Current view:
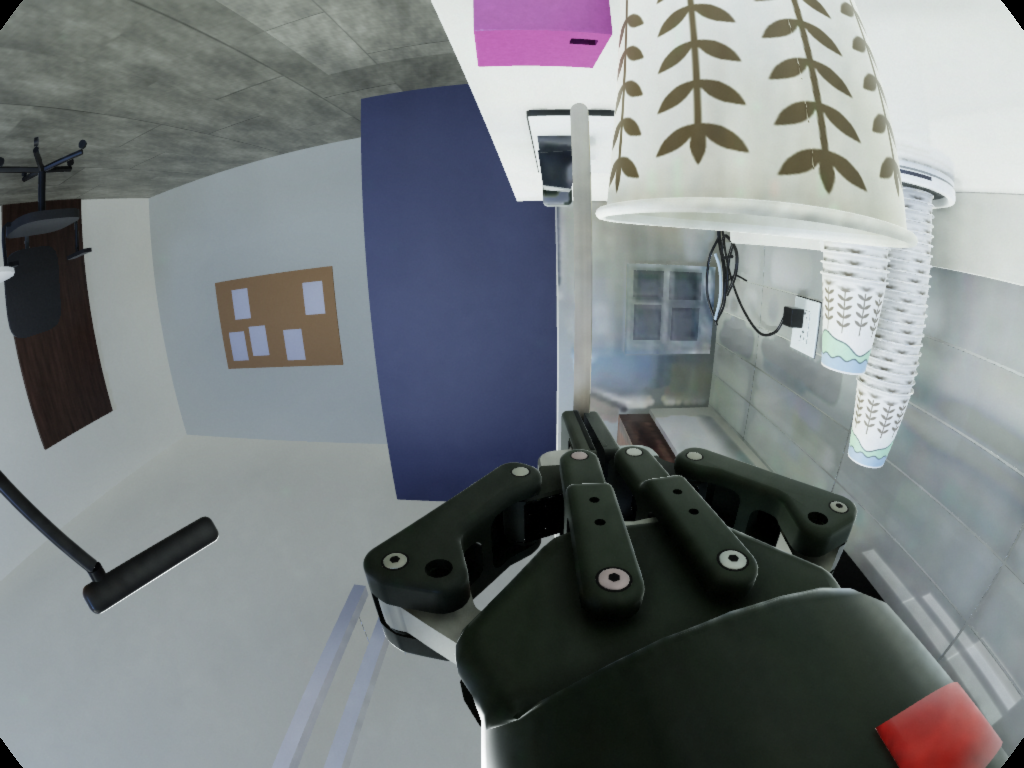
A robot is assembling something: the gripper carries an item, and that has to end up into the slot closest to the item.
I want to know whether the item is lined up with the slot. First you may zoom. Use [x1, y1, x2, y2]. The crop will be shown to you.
[460, 0, 670, 210]
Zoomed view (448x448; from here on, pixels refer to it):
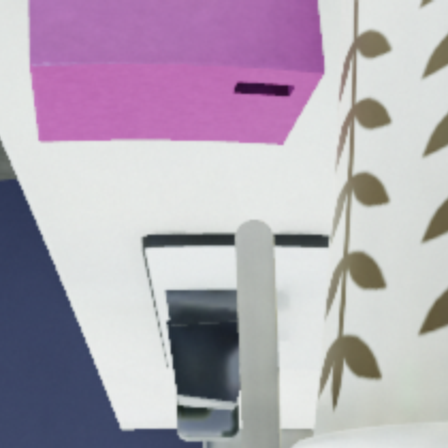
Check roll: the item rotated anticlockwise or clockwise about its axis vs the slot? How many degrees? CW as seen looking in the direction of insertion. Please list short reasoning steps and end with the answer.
Across its leading end, its midline runs from (237, 221) to (269, 219)
Matched to the slot, that would run from (237, 219) to (269, 221)
So it's rolled about 26° anticlockwise
So: anticlockwise, 26 deg
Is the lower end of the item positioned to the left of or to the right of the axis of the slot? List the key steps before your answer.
Leading end at (253, 220), slot at (263, 89)
Gap along the axis ≈ 25.5 mm
Pushed straight in, it lands at (245, 94)
Its miss has a component of 18.5 px to the left
Scale that way ≈ 5.79 px/mm
Offset = 18.5 / 5.79 = 3.2 mm
So: left
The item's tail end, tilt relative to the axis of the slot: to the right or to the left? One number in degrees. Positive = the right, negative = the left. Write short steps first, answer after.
Leading end at (253, 220)
30 mm back along its center line: (259, 384)
If it were straight, that would be at (260, 384)
The difference has a component of 0.3 px to the left
At about 5.94 px/mm, that's 0.3 / 5.94 = 0.1 mm
Its tail end leans asin(0.1 / 30) = 0° that way
So: 0
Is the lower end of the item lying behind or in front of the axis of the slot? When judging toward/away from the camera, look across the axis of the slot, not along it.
behind
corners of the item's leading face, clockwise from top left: (236, 220), (268, 217), (270, 220), (238, 222)
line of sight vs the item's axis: 72 deg
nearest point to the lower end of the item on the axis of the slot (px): (272, 216)
